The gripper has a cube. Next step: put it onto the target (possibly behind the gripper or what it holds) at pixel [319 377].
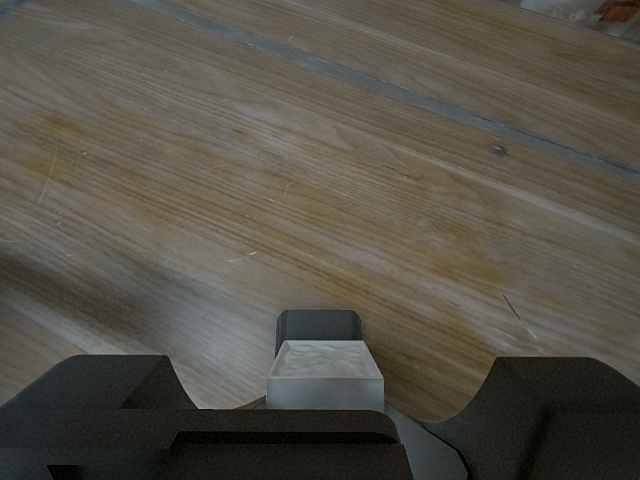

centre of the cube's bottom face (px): [323, 382]
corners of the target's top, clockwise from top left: [285, 309], [353, 309], [360, 458], [277, 460]
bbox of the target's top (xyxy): [277, 309, 360, 460]
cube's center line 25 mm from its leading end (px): [324, 404]
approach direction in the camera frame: [-0.05, 0.37, 0.93]
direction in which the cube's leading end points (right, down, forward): [0.00, 0.08, 1.00]
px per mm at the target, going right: 1.4
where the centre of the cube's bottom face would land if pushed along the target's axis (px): [322, 379]
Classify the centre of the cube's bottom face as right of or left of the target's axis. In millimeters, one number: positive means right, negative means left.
2.3
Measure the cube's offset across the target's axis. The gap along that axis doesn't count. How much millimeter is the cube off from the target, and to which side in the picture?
2.3 mm to the right
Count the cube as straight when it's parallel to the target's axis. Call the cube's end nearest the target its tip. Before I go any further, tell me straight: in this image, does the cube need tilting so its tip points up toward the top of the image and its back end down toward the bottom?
No
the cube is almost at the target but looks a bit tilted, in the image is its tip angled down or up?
its tip is angled up.
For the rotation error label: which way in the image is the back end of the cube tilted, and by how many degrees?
Left, 3°
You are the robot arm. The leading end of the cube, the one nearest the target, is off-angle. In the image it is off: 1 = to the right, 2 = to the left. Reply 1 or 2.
1
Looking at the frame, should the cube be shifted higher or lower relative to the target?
Higher
